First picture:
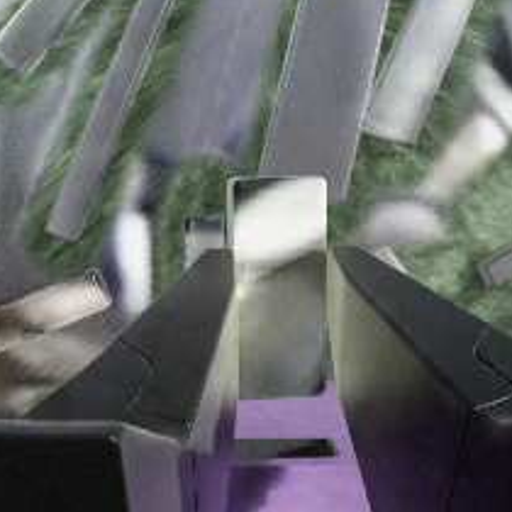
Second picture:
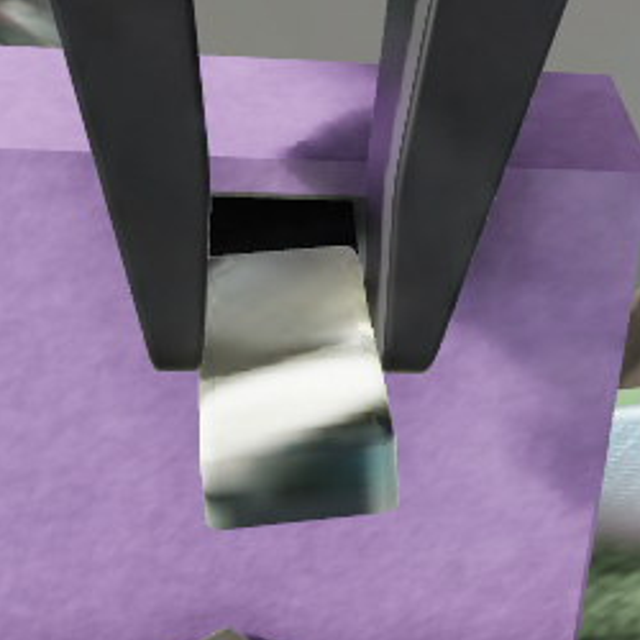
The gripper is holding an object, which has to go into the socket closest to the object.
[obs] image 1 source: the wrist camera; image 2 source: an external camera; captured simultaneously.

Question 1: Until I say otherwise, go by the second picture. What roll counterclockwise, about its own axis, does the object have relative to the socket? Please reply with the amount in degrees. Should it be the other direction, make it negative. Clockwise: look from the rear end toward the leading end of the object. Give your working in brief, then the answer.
Across its leading end, its midline runs from [200, 288] to [358, 274]
Matched to the socket, that would run from [199, 280] to [358, 282]
So it's rolled about 6° counterclockwise
=> 6
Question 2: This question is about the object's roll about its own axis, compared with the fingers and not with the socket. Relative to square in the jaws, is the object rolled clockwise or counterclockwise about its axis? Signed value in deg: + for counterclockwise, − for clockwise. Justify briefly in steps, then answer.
Across its leading end, its midline runs from [200, 288] to [358, 274]
Square in the fingers, that would run from [199, 279] to [358, 283]
So it's rolled about 7° counterclockwise
=> 7
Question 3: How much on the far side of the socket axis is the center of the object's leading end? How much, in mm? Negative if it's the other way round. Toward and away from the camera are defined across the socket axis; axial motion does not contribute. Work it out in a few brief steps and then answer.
The second picture: leading end at [279, 281], socket at [275, 246]
The first picture: leading end at [277, 393], socket at [277, 448]
Let g be the gap along the axis, d the offset away from the second picture's camera, and s the offset to the right in the second picture
s ≈ 0.3 mm
In the second picture it looks 3.2 mm out along the axis: 0.48 g + 0.87 d = 3.2
In the first picture it looks 8.4 mm out along the axis: 0.96 g + 0.29 d - 0.05 s = 8.4
Solving: g = 9.2 mm, d = -1.4 mm
=> -1.4
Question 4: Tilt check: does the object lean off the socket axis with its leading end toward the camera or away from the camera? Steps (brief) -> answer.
If it were straight, the object would be seen about 30° from end-on
It's seen about 26° from end-on
Its rear end leans 30 - 26 = 4° toward the camera, so its leading end points away from the camera
=> away
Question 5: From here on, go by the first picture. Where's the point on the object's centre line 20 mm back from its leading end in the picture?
[277, 265]
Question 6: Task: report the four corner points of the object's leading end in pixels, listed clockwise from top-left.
[229, 390], [316, 384], [327, 397], [236, 403]
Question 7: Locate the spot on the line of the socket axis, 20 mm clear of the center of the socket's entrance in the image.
[280, 323]
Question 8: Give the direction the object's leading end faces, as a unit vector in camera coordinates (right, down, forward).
[0.02, 0.99, 0.11]
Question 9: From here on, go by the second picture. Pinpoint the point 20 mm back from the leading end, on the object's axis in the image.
[291, 391]
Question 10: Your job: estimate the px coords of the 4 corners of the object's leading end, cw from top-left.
[196, 253], [356, 239], [360, 309], [203, 323]
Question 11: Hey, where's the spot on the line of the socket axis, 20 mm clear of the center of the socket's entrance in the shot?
[277, 361]
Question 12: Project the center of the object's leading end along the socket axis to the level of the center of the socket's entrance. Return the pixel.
[278, 232]
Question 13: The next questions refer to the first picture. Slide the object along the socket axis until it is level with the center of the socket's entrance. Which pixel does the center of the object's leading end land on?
[276, 450]
